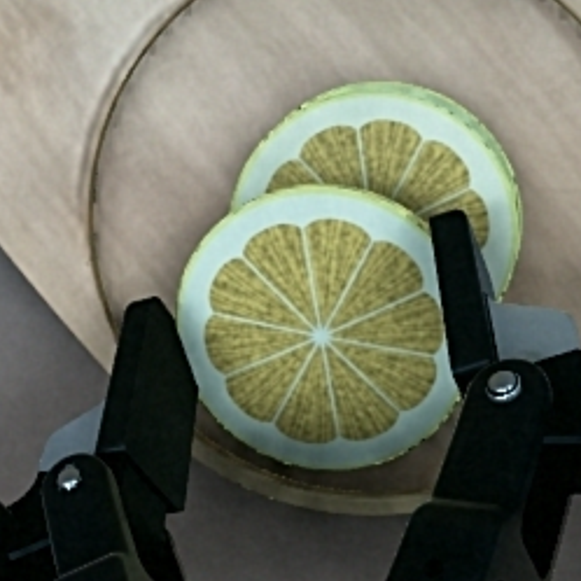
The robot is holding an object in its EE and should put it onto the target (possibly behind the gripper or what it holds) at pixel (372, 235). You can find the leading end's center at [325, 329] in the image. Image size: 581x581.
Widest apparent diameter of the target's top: 292 px
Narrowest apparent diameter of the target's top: 286 px
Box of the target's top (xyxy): [227, 89, 517, 376]
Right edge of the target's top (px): [520, 233]
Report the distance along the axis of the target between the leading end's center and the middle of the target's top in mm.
Hard to tell from nearly end-on: probably 0 to 11 mm. A look from the side would settle it.
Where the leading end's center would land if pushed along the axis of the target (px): [327, 322]
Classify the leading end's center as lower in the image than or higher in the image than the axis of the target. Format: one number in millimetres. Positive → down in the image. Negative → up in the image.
17.7
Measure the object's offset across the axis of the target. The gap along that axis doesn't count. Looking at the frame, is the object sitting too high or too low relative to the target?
Too low
